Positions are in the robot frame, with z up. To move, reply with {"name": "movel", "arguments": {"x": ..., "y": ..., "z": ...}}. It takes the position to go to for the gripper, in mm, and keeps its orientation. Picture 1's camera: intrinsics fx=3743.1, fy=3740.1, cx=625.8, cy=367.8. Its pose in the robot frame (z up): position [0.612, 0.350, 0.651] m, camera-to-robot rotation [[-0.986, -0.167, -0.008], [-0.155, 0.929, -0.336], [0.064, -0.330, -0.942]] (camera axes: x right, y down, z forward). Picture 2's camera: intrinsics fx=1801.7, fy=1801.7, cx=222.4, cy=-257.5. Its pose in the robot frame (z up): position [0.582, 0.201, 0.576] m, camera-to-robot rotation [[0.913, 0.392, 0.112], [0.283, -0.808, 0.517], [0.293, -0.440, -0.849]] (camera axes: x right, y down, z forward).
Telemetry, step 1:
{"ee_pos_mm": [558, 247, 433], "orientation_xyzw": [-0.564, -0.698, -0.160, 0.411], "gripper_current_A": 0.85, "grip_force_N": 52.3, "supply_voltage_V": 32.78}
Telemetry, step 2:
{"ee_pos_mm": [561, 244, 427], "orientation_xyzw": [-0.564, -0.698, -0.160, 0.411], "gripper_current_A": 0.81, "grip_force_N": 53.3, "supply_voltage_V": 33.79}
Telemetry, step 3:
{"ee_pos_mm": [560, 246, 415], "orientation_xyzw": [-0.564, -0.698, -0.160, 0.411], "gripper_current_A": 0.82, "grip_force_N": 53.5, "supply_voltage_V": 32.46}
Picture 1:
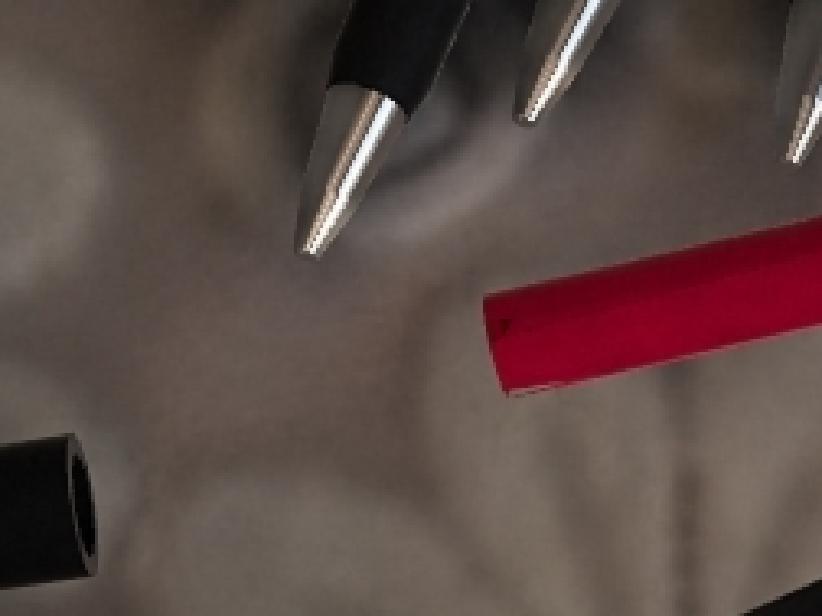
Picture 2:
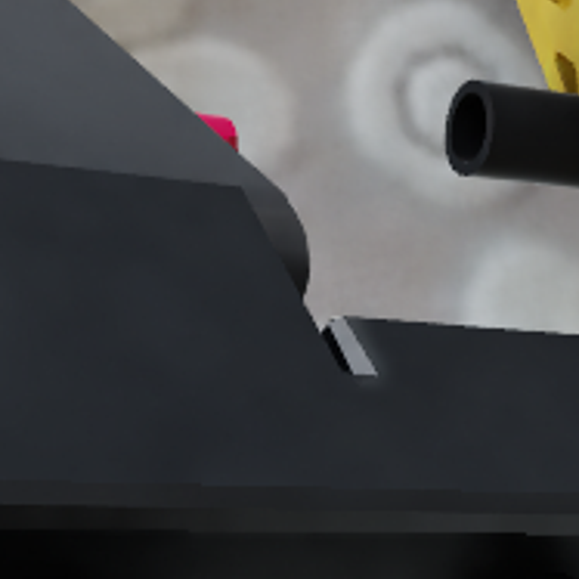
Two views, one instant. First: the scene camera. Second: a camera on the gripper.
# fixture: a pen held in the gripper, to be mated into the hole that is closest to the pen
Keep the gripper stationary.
{"name": "movel", "arguments": {"x": 560, "y": 246, "z": 415}}
